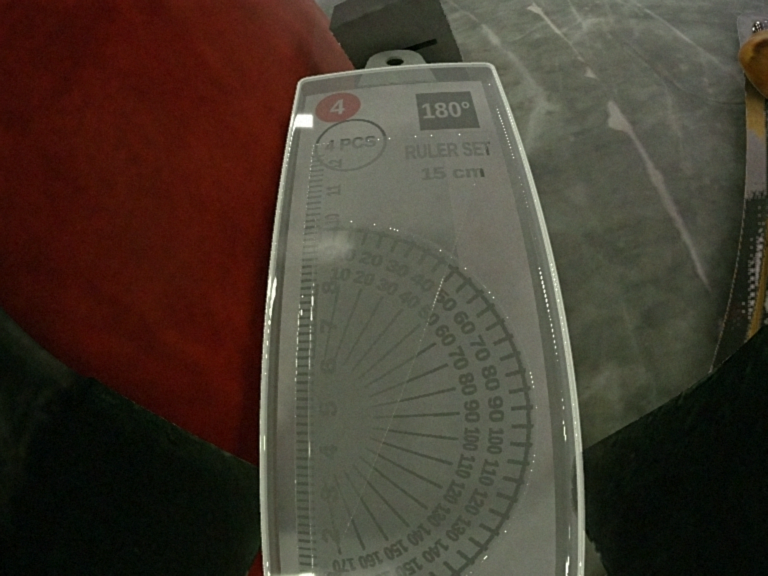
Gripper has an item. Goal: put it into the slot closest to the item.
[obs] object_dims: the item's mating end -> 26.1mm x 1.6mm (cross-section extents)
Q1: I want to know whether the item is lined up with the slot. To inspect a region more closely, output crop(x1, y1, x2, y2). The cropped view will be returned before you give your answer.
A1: crop(280, 0, 550, 270)
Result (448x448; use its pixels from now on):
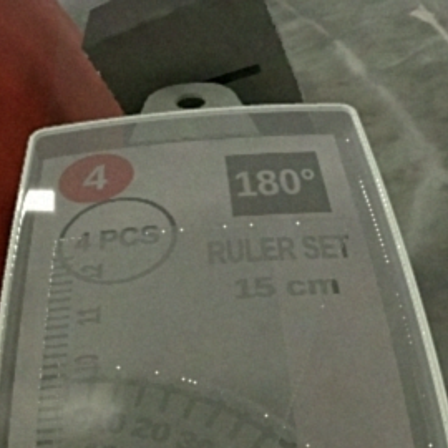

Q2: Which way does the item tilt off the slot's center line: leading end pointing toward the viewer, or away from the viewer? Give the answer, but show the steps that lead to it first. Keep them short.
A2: If it were straight, the item would be seen about 30° from end-on
It's seen about 32° from end-on
Its tail end leans 32 - 30 = 2° away from the viewer, so its leading end points toward the viewer
Answer: Toward

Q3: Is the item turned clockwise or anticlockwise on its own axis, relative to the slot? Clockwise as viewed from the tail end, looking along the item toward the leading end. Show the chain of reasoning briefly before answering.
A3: Across its leading end, its midline runs from [160, 88] to [219, 83]
Matched to the slot, that would run from [162, 95] to [217, 76]
So it's rolled about 18° clockwise
Answer: Clockwise

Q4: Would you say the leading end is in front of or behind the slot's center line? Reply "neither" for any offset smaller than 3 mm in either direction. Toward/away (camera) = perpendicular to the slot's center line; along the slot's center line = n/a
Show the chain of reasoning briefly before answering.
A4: Leading end at [190, 85], slot at [207, 84]
Gap along the axis ≈ 3.5 mm
Pushed straight in, it lands at [189, 78]
Its miss has a component of 7.3 px toward the viewer
Scale that way ≈ 3.35 px/mm
Offset = 7.3 / 3.35 = 2.2 mm
Answer: neither

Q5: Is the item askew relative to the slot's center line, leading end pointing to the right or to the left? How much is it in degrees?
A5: 0°
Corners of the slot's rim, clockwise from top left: [154, 99], [258, 63], [262, 72], [159, 107]
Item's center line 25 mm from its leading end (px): [194, 145]
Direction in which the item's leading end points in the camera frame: [-0.02, -0.93, 0.38]
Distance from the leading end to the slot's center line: 4.7 mm
